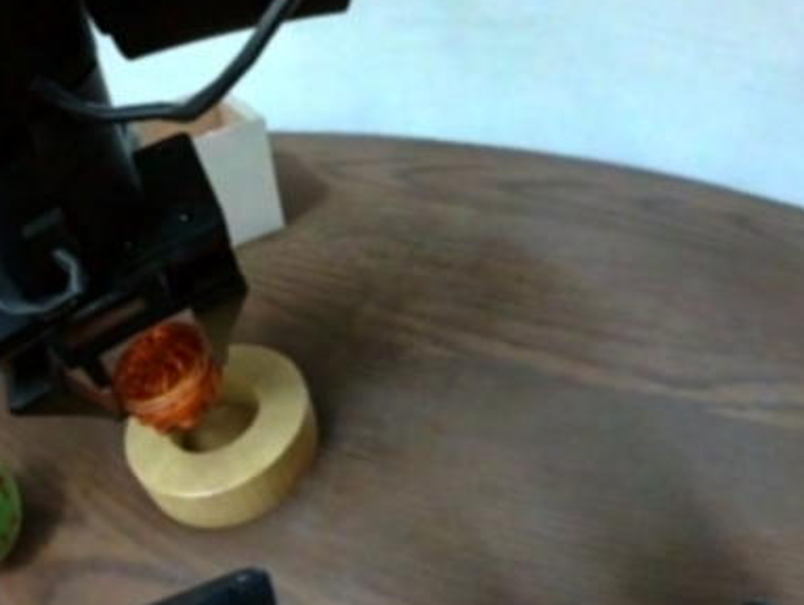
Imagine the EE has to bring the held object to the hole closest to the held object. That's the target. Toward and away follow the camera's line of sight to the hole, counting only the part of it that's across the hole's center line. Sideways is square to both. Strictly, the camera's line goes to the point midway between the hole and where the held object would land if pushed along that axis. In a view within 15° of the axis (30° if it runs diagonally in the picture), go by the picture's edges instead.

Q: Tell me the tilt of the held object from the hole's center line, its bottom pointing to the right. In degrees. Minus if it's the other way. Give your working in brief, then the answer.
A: Bottom at (178, 392)
30 mm back along its center line: (151, 351)
If it were straight, that would be at (156, 345)
The difference has a component of 6.7 px to the left
At about 2.15 px/mm, that's 6.7 / 2.15 = 3.1 mm
Its top leans asin(3.1 / 30) = 6° that way, so its bottom points to the right
=> 6
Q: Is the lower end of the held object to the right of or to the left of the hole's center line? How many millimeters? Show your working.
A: Bottom at (178, 392), hole at (211, 411)
Gap along the axis ≈ 20.2 mm
Pushed straight in, it lands at (192, 420)
Its miss has a component of 20.9 px to the left
Scale that way ≈ 1.9 px/mm
Offset = 20.9 / 1.9 = 11.0 mm
=> 11.0 mm left
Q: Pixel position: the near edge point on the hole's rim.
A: (229, 444)
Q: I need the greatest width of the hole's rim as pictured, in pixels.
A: 102
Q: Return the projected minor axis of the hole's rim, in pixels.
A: 70
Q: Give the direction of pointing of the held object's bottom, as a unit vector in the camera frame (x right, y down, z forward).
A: [-0.03, 0.62, 0.78]
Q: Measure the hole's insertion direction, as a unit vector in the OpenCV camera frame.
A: [-0.05, 0.72, 0.70]
